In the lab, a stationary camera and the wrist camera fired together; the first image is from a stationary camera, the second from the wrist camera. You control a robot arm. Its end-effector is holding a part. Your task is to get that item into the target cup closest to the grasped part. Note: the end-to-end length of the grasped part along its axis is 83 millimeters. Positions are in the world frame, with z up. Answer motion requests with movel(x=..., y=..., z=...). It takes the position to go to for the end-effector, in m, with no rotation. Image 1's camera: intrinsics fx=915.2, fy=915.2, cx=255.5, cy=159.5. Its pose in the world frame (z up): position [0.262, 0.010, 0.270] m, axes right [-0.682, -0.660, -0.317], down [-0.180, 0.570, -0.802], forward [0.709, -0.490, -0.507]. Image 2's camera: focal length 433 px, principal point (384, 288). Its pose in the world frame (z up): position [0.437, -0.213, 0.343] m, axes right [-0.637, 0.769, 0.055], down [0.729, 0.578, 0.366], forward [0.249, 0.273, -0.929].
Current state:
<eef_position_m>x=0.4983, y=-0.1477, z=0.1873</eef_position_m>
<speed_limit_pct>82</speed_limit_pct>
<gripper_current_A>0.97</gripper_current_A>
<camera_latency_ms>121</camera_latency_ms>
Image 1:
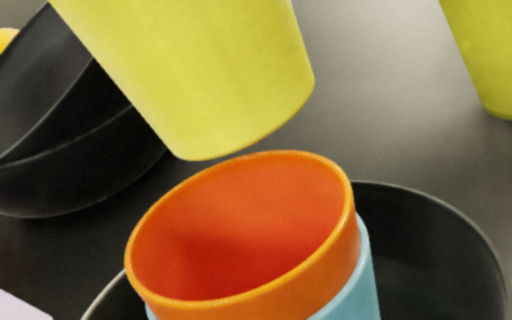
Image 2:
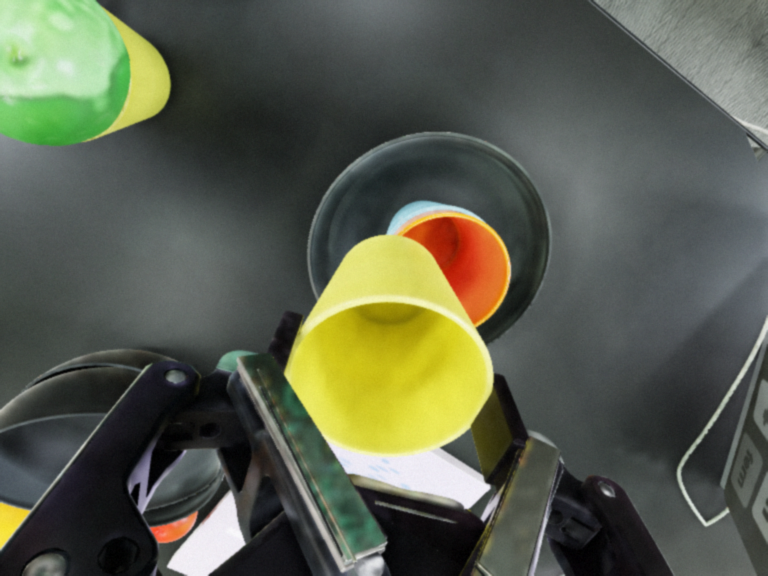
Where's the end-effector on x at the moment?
0.4983
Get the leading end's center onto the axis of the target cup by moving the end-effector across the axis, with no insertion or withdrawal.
movel(x=0.4809, y=-0.1175, z=0.1873)
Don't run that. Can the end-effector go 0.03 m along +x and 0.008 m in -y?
movel(x=0.5283, y=-0.1557, z=0.1873)
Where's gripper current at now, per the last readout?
0.97 A
